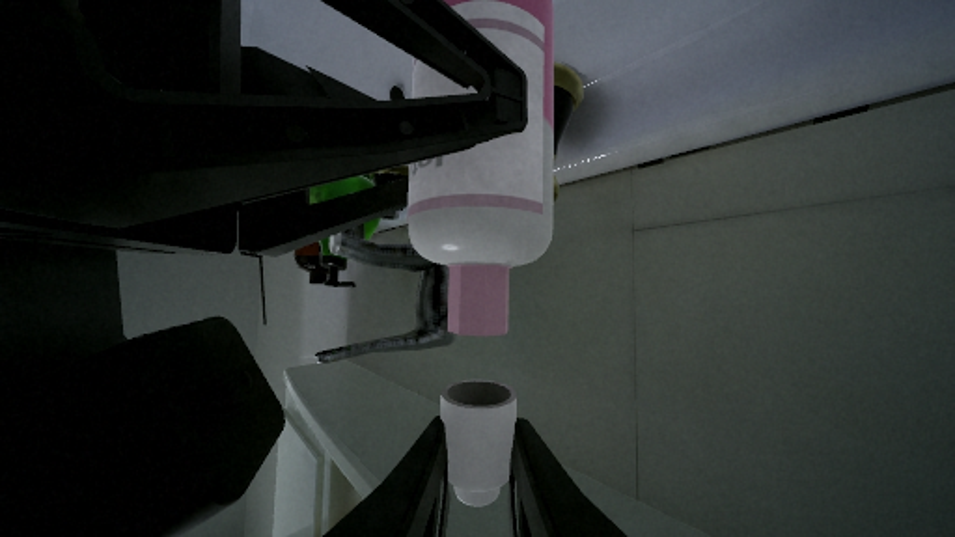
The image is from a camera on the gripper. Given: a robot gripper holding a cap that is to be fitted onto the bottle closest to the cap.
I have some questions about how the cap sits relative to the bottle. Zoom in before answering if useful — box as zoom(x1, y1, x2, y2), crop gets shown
zoom(340, 267, 610, 537)
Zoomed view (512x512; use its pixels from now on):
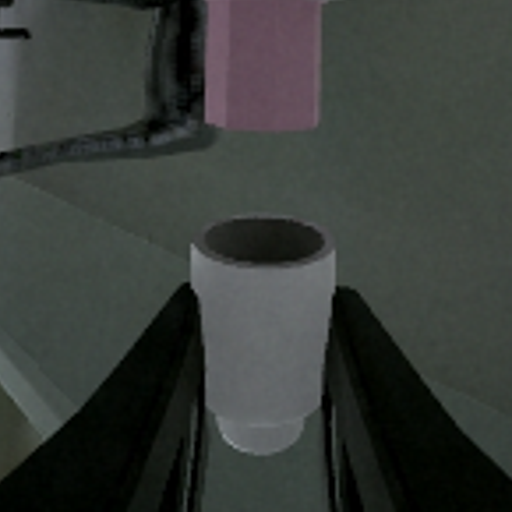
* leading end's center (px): (264, 237)
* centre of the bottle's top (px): (263, 122)
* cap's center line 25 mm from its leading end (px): (261, 394)
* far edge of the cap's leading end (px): (264, 213)
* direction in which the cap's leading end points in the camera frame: [0.02, -1.00, 0.05]
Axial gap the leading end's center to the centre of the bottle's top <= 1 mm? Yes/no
no
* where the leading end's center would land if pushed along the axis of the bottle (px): (266, 117)
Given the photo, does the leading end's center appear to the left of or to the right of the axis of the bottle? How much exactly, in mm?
right, 0.5 mm
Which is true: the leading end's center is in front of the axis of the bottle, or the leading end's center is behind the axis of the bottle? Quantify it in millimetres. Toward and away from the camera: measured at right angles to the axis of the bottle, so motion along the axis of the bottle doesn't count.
Can't tell exactly from this view: somewhere between 5.0 mm in front and 11.0 mm behind. I'd look again from closer, or from another side.
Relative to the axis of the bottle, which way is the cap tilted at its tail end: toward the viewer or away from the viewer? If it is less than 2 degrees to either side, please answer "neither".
neither
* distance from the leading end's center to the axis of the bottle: 4.6 mm
